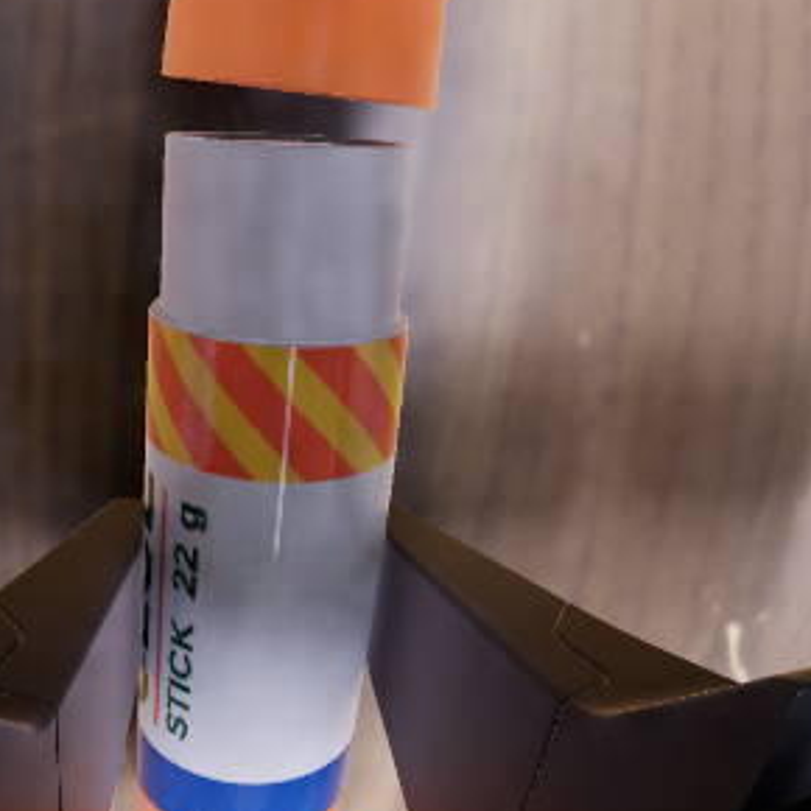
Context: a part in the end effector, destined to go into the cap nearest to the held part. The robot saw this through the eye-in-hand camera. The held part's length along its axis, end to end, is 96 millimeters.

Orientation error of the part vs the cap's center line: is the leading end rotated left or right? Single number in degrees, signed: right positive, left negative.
-5
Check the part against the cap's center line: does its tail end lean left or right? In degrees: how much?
Right, 5 deg
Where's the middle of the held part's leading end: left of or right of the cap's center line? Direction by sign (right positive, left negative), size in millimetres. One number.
-0.4
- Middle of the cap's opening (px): (298, 90)
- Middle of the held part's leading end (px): (288, 138)
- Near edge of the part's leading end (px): (287, 143)
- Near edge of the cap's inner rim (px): (298, 88)
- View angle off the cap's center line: 89 deg
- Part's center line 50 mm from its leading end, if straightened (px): (223, 580)
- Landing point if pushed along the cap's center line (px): (293, 90)
